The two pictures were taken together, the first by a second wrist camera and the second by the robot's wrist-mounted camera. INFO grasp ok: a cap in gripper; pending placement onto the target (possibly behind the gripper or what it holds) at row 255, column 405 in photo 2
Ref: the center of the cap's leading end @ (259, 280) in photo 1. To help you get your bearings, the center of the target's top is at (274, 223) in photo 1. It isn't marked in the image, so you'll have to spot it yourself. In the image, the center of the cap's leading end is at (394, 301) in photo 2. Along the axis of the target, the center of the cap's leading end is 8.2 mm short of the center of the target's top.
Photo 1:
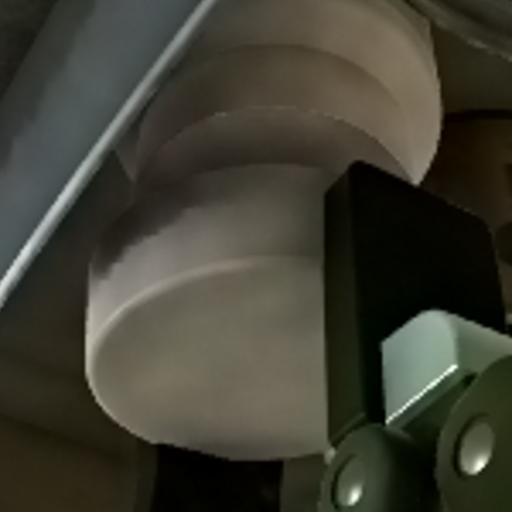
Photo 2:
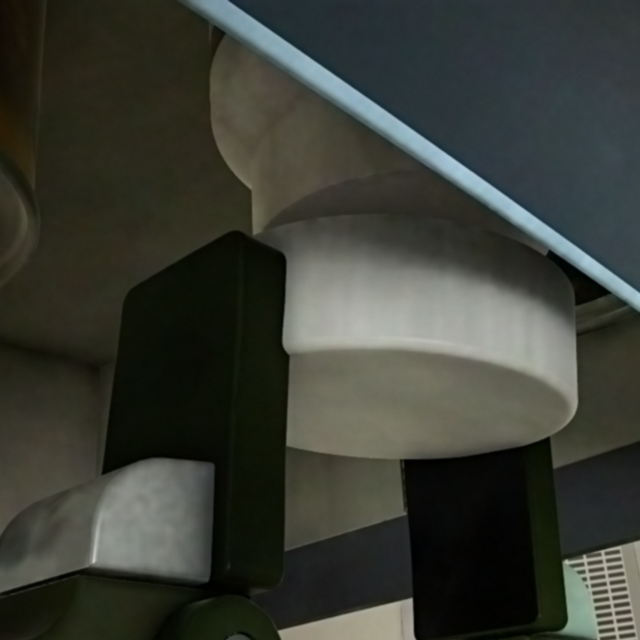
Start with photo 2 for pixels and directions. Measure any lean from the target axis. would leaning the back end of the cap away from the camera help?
no
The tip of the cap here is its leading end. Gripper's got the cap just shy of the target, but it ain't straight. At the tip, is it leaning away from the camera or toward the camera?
Toward
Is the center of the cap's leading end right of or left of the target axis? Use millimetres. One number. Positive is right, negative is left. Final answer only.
-2
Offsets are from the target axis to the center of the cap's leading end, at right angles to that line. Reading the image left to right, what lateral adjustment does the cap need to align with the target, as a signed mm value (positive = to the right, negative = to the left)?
+2 mm
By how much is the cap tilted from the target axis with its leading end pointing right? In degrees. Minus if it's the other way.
7
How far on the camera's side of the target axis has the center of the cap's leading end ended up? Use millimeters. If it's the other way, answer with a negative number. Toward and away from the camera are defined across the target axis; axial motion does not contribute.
3
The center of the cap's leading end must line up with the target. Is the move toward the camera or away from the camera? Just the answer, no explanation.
Away
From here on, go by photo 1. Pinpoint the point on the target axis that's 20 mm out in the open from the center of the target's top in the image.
(272, 331)
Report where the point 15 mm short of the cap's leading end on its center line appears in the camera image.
(267, 372)
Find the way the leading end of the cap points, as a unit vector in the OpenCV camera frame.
[-0.03, -0.83, 0.56]
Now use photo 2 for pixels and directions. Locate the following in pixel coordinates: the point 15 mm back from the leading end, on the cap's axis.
(389, 409)
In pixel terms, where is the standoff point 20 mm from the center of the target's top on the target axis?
(419, 390)
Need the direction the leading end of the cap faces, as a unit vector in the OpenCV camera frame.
[0.02, -0.93, 0.38]
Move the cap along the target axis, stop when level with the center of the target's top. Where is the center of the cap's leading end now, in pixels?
(389, 246)
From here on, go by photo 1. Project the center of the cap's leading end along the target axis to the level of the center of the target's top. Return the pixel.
(260, 238)
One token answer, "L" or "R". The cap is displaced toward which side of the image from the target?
L
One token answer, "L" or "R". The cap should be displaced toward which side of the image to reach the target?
R
